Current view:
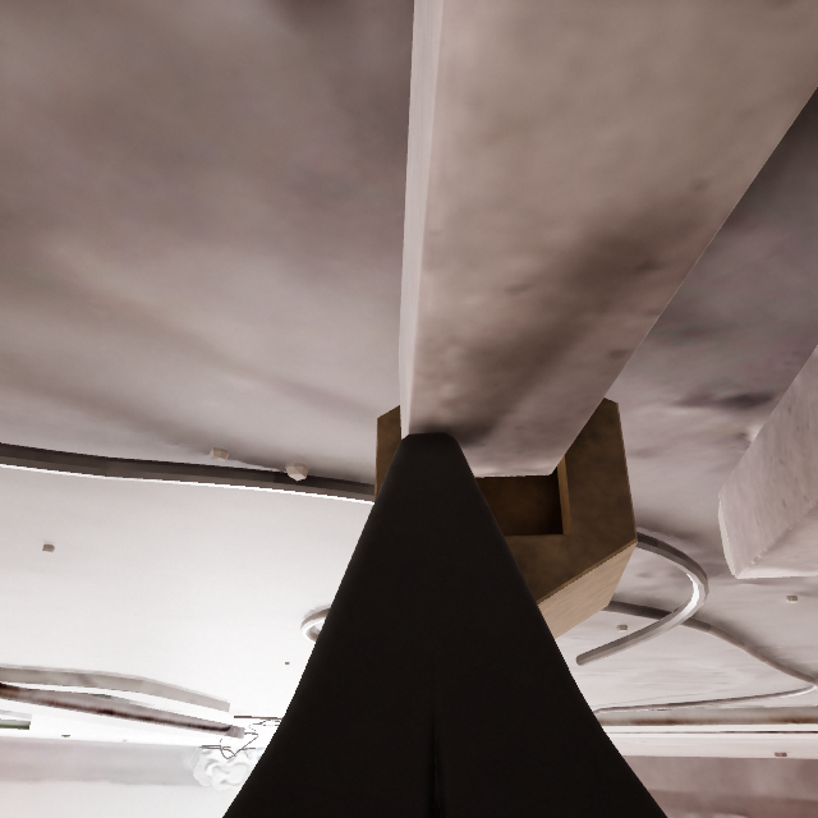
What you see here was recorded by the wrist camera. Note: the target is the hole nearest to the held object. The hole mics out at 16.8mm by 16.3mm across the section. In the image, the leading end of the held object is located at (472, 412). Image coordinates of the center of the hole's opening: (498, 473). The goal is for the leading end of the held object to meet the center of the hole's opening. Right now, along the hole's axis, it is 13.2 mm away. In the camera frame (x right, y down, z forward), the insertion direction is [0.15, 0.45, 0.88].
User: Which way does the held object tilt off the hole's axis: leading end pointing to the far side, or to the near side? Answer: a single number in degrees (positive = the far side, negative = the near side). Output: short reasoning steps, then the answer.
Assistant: Leading end at (472, 412)
30 mm back along its center line: (520, 248)
If it were straight, that would be at (443, 232)
The difference has a component of 23.3 px to the near side
At about 10.66 px/mm, that's 23.3 / 10.66 = 2.2 mm
Its back end leans asin(2.2 / 30) = 4° that way, so its leading end points to the far side
=> 4
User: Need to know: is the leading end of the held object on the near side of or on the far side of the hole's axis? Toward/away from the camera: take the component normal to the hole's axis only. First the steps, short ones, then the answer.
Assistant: Leading end at (472, 412), hole at (498, 473)
Gap along the axis ≈ 13.2 mm
Pushed straight in, it lands at (479, 458)
Its miss has a component of 17.7 px to the far side
Scale that way ≈ 7.33 px/mm
Offset = 17.7 / 7.33 = 2.4 mm
=> Far side
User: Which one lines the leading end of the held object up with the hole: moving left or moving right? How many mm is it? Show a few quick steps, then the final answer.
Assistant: Leading end at (472, 412), hole at (498, 473)
Gap along the axis ≈ 13.2 mm
Pushed straight in, it lands at (479, 458)
Its miss has a component of 16.1 px left
Scale that way ≈ 7.93 px/mm
Offset = 16.1 / 7.93 = 2.0 mm
=> Right, 2.0 mm
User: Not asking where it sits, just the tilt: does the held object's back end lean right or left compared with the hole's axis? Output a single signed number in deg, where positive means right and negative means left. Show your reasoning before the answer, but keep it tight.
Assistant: Leading end at (472, 412)
30 mm back along its center line: (520, 248)
If it were straight, that would be at (443, 232)
The difference has a component of 74.1 px right
At about 13.73 px/mm, that's 74.1 / 13.73 = 5.4 mm
Its back end leans asin(5.4 / 30) = 10° that way, so its leading end points left
=> 10
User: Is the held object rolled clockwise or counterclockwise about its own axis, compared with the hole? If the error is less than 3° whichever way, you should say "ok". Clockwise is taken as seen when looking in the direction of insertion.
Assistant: ok
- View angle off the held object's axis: 24°
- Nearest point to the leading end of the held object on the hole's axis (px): (493, 429)
